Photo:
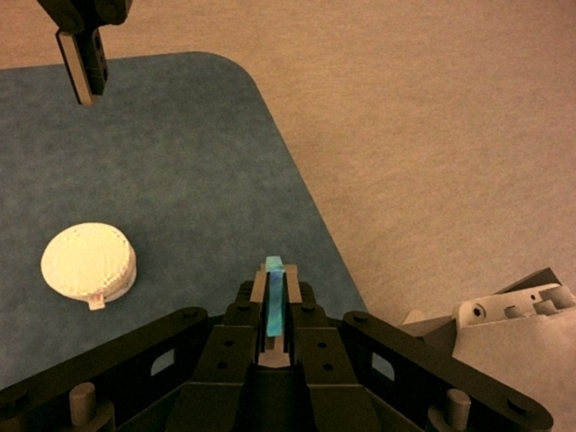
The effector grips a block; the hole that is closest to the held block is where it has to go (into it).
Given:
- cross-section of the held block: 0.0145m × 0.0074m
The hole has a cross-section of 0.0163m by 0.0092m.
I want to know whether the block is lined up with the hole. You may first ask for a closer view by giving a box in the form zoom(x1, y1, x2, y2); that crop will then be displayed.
zoom(190, 190, 370, 370)
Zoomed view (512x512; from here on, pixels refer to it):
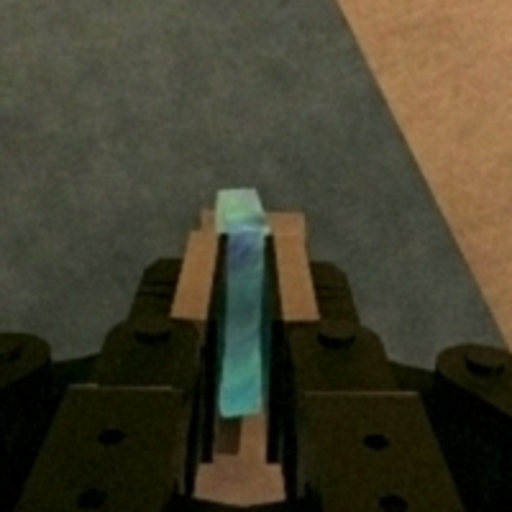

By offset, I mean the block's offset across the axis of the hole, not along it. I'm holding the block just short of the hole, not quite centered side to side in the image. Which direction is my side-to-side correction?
Leftward.

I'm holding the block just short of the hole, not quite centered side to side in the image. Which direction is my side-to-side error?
Rightward.

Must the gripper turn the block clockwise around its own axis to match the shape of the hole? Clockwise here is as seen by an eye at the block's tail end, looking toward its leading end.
Yes

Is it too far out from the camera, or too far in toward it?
Too far in toward the camera, 4.8 mm.

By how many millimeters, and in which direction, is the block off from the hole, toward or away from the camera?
4.8 mm toward the camera

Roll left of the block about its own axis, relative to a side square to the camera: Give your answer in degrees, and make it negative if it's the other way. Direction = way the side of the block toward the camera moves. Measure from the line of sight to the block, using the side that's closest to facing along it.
-12

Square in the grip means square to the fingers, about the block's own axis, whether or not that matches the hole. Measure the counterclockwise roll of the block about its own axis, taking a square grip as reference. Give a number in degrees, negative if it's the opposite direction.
11
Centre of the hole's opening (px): (222, 423)
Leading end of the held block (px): (234, 389)
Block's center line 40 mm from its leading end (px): (242, 218)
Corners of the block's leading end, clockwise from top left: (210, 366), (246, 362), (259, 414), (221, 418)
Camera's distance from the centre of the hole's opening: 20.0 cm
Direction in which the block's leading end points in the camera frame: [-0.05, 0.92, 0.39]
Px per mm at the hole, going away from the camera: 3.6

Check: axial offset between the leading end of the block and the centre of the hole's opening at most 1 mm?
No
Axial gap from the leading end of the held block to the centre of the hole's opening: 14.1 mm
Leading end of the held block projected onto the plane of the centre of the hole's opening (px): (230, 442)
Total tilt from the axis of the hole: 2°
